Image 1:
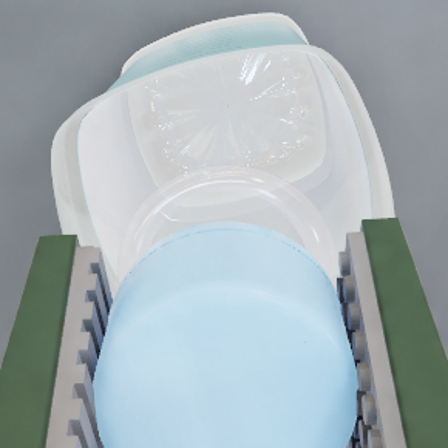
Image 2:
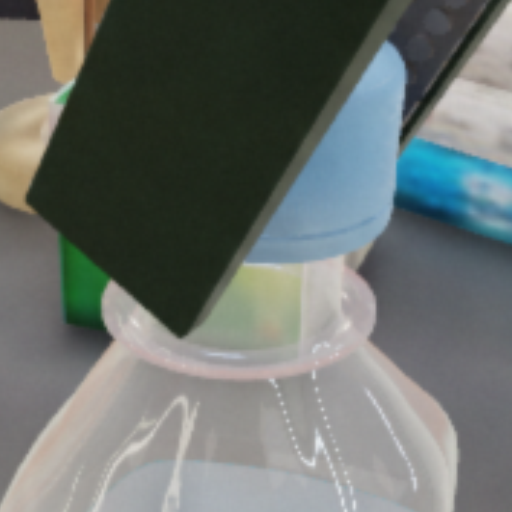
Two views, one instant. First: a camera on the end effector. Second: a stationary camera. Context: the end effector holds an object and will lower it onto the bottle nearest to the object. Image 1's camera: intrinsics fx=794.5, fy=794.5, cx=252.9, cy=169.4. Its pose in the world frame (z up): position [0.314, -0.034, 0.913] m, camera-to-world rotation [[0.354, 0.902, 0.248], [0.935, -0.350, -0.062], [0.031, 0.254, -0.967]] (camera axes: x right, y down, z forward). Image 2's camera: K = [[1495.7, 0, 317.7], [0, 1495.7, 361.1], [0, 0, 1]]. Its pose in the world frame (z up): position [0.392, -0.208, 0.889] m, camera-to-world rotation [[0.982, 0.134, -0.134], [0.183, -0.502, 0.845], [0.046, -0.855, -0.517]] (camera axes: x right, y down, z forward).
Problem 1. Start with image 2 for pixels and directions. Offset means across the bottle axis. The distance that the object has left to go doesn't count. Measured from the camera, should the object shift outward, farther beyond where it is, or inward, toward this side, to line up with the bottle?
Outward

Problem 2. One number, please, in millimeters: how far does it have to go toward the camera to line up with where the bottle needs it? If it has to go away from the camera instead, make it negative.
-1.4 mm
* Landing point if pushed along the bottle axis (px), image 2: [254, 304]

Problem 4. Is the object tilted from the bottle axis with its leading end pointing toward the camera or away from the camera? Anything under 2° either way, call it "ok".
ok
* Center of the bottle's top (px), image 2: [239, 298]
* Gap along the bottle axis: 13.9 mm
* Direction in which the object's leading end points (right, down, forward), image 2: [-0.09, 0.84, 0.54]
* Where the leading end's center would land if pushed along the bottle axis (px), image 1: [226, 287]
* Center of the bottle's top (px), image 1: [227, 273]
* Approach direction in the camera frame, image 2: [-0.05, 0.85, 0.52]
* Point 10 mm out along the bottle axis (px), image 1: [227, 300]
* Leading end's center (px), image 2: [257, 200]
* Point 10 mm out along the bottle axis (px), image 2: [241, 224]

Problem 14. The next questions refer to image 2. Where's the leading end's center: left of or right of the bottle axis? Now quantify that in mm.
Right, 1.9 mm

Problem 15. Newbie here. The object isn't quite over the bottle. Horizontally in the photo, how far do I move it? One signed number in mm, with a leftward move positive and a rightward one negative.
+1.9 mm
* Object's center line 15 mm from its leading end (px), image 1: [226, 389]
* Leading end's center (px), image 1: [226, 327]
